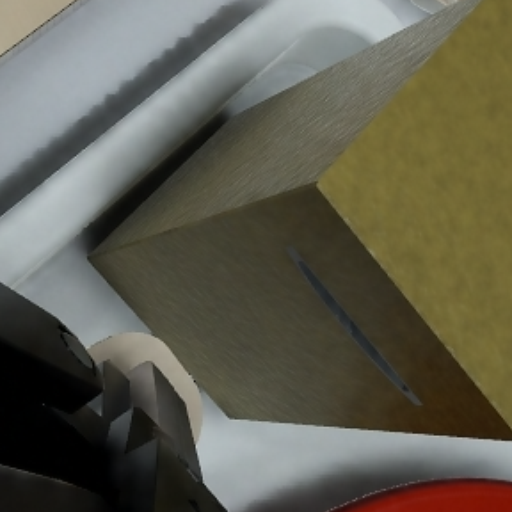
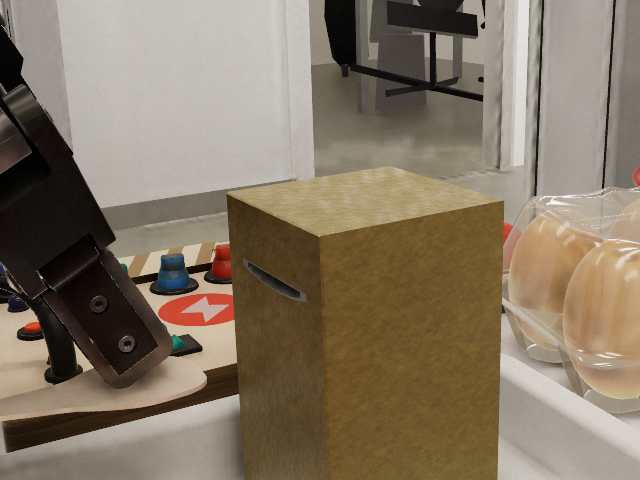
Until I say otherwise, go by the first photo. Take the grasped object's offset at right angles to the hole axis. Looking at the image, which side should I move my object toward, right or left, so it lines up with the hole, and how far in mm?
Right, 20 mm

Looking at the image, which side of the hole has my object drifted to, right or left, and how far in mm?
Left, 20 mm

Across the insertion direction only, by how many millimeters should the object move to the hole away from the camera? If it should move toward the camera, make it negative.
-21 mm

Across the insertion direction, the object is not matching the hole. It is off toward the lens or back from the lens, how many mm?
Back from the lens, 21 mm.

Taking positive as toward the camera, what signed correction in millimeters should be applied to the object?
+21 mm

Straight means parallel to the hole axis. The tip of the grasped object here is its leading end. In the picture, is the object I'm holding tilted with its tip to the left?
No

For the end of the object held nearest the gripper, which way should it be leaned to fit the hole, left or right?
right

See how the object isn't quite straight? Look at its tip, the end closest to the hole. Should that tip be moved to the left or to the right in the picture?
Left

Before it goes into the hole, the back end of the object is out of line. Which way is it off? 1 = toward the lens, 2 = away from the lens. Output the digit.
1

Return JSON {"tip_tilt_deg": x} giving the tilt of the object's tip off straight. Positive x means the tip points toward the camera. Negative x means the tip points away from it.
{"tip_tilt_deg": -4}

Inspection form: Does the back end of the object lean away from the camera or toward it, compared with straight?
The back end leans 4° toward the camera.
